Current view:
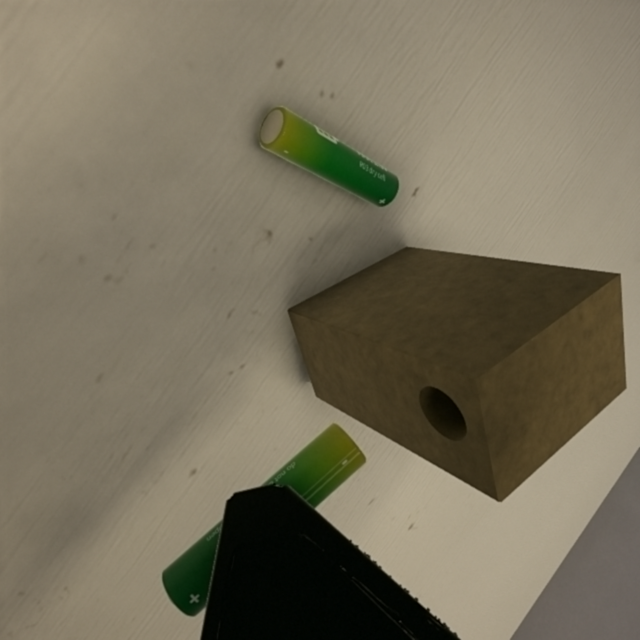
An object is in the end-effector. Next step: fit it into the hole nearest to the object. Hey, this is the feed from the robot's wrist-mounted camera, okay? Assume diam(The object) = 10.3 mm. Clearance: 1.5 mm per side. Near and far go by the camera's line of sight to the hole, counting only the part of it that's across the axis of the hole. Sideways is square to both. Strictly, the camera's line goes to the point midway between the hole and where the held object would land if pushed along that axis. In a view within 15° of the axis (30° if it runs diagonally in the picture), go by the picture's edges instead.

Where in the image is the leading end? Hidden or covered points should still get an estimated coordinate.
(351, 440)
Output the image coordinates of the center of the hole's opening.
(441, 413)
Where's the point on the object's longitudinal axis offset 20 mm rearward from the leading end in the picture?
(274, 508)
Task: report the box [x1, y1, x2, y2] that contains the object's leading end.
[334, 420, 368, 460]
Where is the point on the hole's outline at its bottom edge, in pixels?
(461, 440)
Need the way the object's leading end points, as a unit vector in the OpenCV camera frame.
[0.76, -0.63, 0.18]
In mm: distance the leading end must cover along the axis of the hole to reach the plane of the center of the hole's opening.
19.9 mm
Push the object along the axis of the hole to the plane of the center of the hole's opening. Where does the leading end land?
(421, 391)
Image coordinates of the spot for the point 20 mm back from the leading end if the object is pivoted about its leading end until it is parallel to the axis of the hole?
(268, 498)
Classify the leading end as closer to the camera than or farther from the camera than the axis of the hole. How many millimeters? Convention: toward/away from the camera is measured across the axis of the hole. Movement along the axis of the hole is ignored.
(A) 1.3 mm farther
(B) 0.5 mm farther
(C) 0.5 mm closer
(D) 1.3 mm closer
A
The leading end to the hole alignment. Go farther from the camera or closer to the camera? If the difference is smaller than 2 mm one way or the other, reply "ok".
ok
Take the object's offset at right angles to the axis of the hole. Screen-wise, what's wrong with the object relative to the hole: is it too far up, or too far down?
It's too far up on the screen.
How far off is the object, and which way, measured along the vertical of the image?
6.3 mm toward the top
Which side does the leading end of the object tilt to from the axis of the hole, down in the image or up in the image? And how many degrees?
6° up
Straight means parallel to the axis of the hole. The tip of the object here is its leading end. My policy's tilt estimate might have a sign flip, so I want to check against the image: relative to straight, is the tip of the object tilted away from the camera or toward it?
The tip is tilted toward the camera.
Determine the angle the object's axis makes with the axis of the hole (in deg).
18
